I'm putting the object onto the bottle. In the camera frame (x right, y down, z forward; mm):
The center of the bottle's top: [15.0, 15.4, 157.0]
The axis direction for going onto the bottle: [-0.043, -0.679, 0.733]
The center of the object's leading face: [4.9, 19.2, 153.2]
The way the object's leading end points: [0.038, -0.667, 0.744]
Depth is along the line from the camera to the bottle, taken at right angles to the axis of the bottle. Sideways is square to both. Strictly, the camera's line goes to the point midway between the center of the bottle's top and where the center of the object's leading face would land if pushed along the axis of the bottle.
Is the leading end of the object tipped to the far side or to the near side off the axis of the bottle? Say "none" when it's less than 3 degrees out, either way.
none
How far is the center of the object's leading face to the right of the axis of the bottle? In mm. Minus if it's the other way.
-10.2
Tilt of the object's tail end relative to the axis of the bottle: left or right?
Left
